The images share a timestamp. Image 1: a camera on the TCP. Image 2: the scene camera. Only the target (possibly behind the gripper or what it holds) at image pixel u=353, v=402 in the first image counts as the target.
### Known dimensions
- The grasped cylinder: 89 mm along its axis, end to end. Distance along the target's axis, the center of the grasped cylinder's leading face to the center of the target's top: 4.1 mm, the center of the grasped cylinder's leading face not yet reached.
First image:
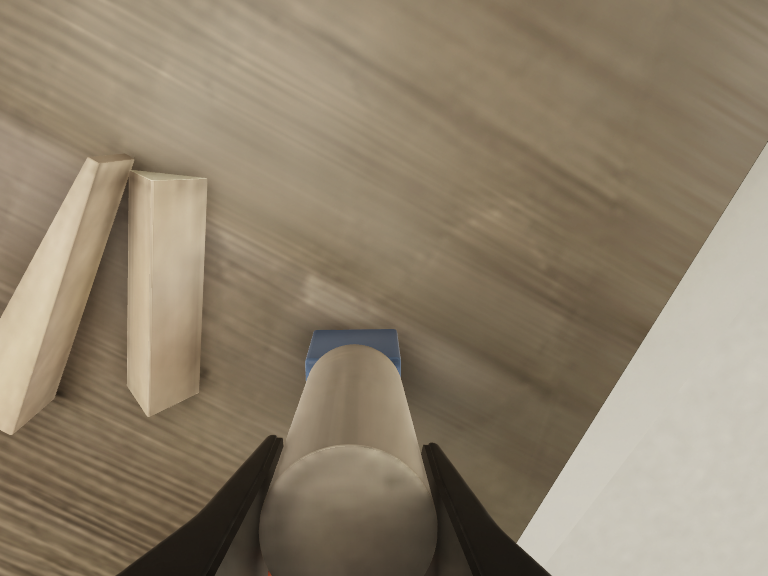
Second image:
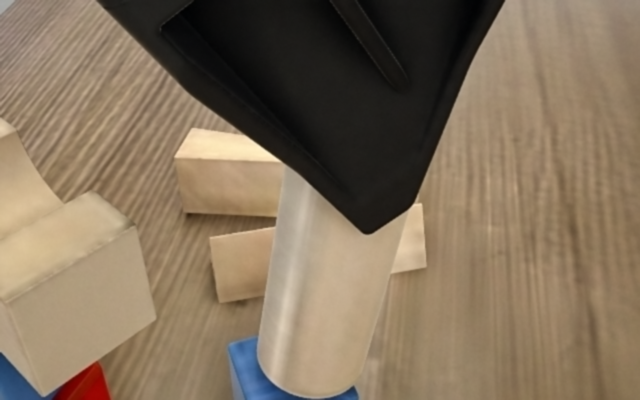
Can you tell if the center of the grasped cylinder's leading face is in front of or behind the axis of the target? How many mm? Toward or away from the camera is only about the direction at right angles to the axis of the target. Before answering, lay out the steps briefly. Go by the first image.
The first image: leading end at [354, 391], target at [353, 402]
The second image: leading end at [310, 354], target at [291, 368]
Let g be the gap along the axis, d the offset away from the first image's camera, and s the offset to the right in the first image
s ≈ -0.1 mm
In the first image it looks -3.2 mm out along the axis: 0.42 g + 0.91 d = -3.2
In the second image it looks 3.5 mm out along the axis: 0.6 g - 0.17 d - 0.78 s = 3.5
Solving: g = 4.2 mm, d = -5.4 mm
Final answer: 5.4 mm in front

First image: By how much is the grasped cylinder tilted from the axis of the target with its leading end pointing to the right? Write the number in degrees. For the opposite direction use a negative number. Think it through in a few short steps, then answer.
Leading end at [354, 391]
50 mm back along its center line: [351, 449]
If it were straight, that would be at [349, 482]
The difference has a component of 0.9 px to the right
At about 4.48 px/mm, that's 0.9 / 4.48 = 0.2 mm
Its rear end leans asin(0.2 / 50) = 0° that way
Final answer: 0

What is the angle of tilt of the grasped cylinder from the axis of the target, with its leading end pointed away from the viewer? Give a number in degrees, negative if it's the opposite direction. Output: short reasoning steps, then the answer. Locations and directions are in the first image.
If it were straight, the grasped cylinder would be seen about 24° from end-on
It's seen about 15° from end-on
Its rear end leans 24 - 15 = 9° toward the viewer, so its leading end points away from the viewer
Final answer: 9
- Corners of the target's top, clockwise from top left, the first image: [304, 359], [401, 358], [401, 444], [307, 446]
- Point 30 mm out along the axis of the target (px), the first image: [351, 451]
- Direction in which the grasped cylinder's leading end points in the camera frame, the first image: [-0.04, -0.09, 0.99]
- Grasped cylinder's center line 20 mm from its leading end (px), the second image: [321, 302]
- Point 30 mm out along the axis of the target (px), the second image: [288, 293]
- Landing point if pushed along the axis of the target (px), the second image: [310, 363]
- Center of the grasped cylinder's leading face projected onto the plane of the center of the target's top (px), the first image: [354, 386]

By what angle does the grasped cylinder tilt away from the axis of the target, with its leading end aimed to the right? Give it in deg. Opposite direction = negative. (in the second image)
-9
